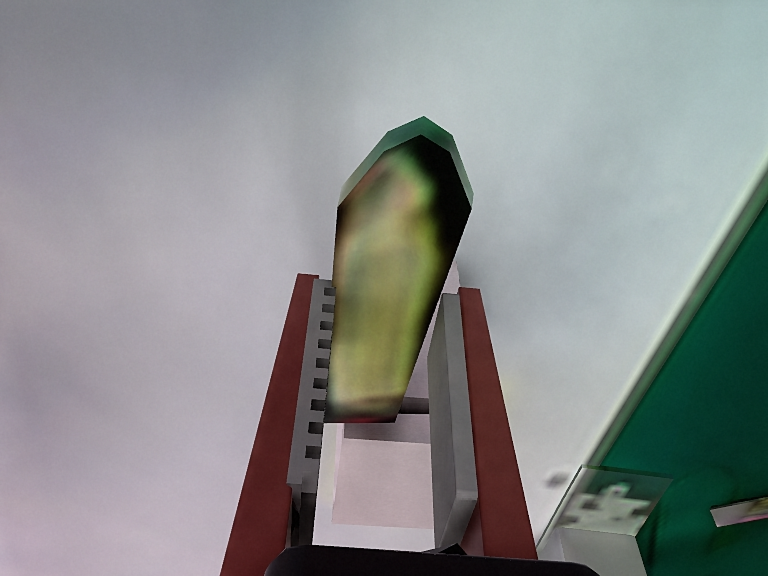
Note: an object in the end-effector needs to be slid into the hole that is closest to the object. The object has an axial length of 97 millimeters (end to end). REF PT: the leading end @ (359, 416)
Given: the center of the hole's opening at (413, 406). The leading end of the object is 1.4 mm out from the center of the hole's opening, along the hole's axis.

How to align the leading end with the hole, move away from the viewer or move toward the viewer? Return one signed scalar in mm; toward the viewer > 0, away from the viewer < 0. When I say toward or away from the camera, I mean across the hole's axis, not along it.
-8
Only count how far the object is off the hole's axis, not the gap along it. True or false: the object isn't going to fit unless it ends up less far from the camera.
False
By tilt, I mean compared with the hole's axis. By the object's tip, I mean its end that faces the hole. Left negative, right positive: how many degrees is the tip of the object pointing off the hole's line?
-2°
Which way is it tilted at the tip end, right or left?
left
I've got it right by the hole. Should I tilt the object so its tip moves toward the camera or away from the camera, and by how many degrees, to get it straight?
Tip toward the camera, 17°
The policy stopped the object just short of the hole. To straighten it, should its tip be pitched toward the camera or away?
Its tip should be pitched toward the camera.
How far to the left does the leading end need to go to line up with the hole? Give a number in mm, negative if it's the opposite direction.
-13
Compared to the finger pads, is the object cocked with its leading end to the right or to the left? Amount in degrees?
0°
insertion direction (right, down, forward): [-0.12, 0.77, 0.63]
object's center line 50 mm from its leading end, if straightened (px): (382, 255)
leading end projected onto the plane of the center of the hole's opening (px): (359, 420)
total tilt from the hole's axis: 17°
